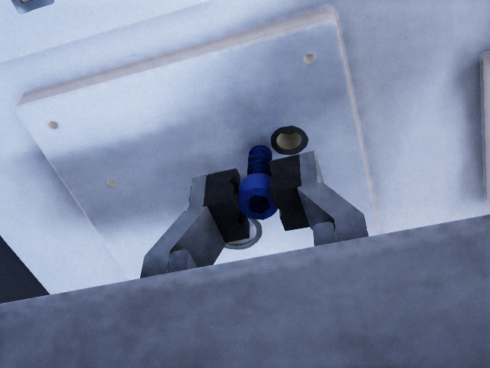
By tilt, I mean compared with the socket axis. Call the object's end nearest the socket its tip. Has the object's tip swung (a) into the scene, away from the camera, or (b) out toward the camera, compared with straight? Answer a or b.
a

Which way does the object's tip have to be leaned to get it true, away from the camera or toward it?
Toward

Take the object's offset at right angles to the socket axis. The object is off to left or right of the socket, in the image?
Left

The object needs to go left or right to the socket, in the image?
Right

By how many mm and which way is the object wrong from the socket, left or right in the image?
10.2 mm left

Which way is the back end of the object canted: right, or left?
It's canted left.

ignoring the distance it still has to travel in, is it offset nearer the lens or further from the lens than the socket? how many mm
further from the lens, 3.3 mm
